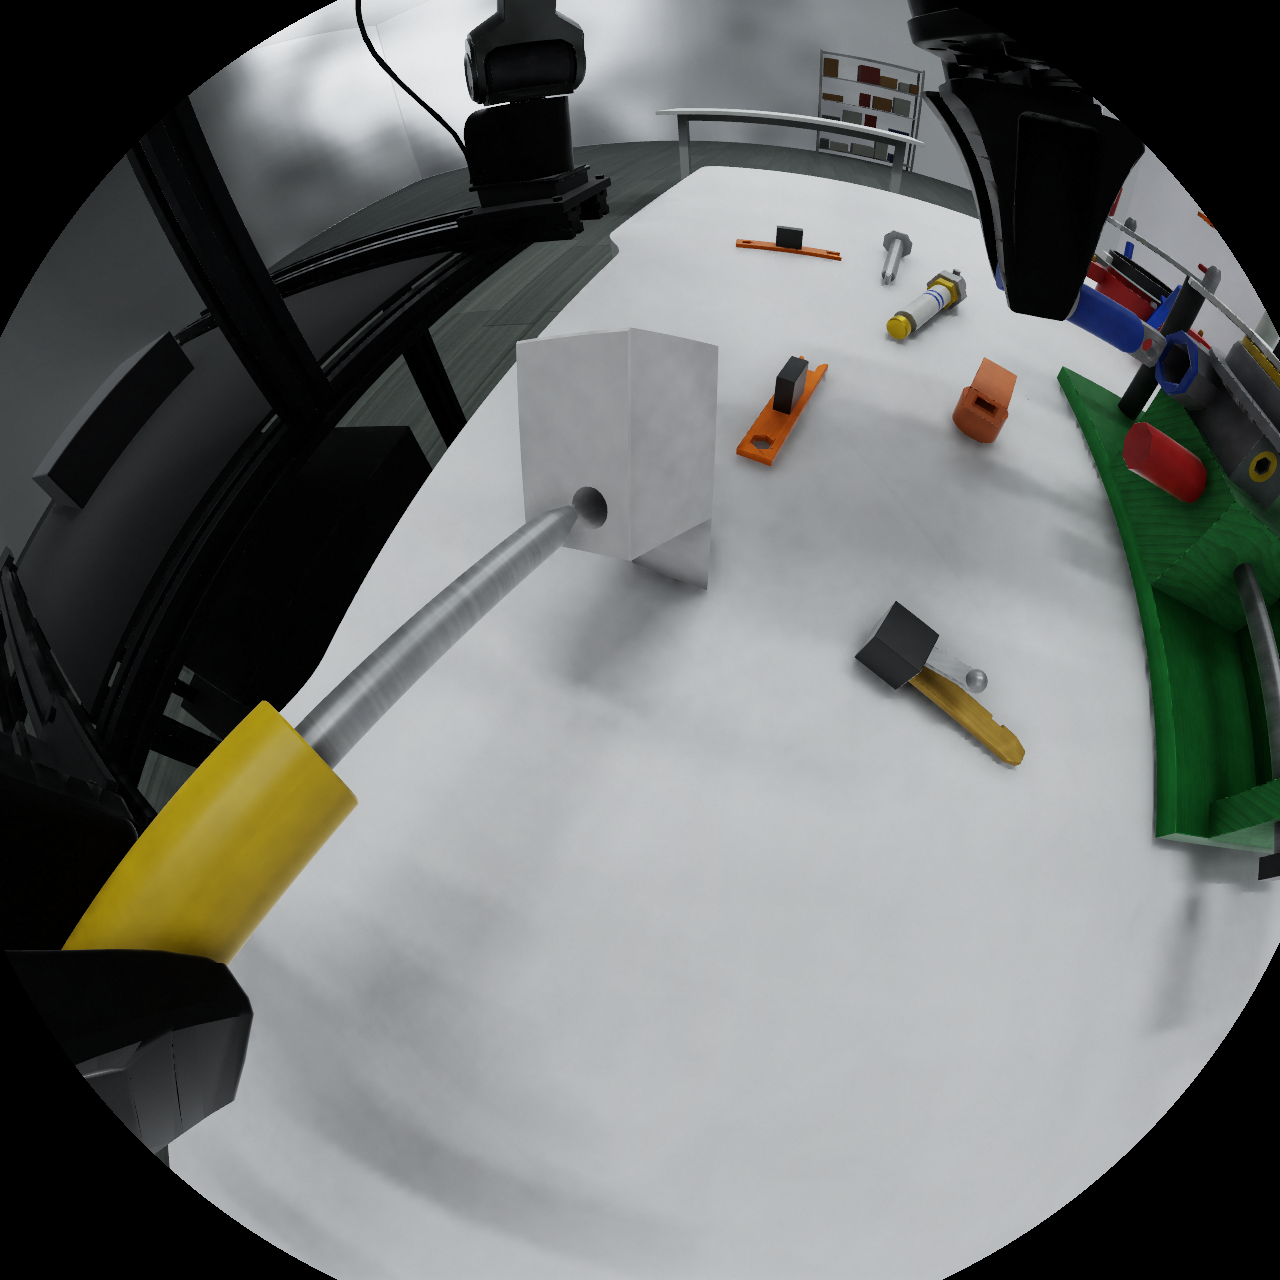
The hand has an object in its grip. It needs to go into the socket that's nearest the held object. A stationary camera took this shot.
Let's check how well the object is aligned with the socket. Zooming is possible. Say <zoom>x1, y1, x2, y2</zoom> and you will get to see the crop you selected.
<zoom>440, 410, 680, 650</zoom>
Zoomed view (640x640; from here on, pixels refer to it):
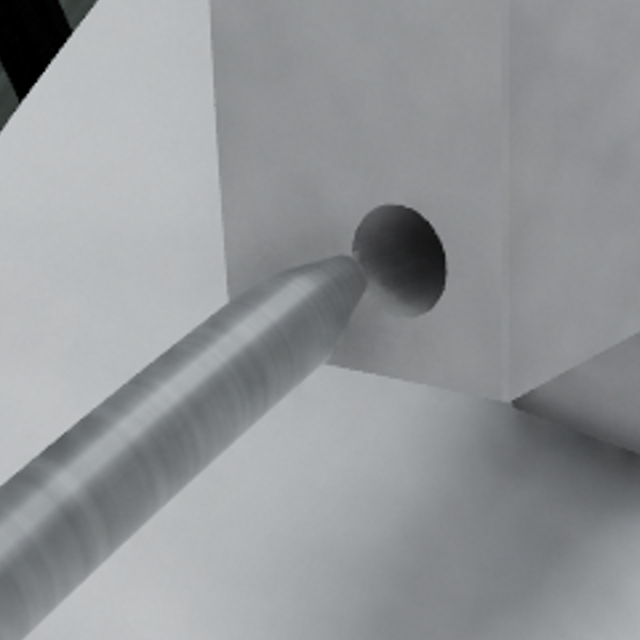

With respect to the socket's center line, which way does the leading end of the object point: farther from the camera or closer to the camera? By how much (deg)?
closer, 2 degrees

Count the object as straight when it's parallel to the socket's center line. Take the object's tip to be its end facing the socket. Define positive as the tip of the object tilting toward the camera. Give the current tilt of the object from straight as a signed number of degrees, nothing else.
2

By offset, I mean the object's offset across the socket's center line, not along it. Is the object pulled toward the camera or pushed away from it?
pulled

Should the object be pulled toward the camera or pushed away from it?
pushed

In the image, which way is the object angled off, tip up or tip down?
Tip up
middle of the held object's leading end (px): (350, 273)
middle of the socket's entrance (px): (398, 261)
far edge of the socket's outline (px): (356, 276)
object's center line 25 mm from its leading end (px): (58, 519)
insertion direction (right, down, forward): [0.52, -0.42, 0.74]
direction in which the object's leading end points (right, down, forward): [0.47, -0.62, 0.63]
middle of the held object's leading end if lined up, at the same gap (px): (331, 286)
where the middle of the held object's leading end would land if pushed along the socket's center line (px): (417, 249)
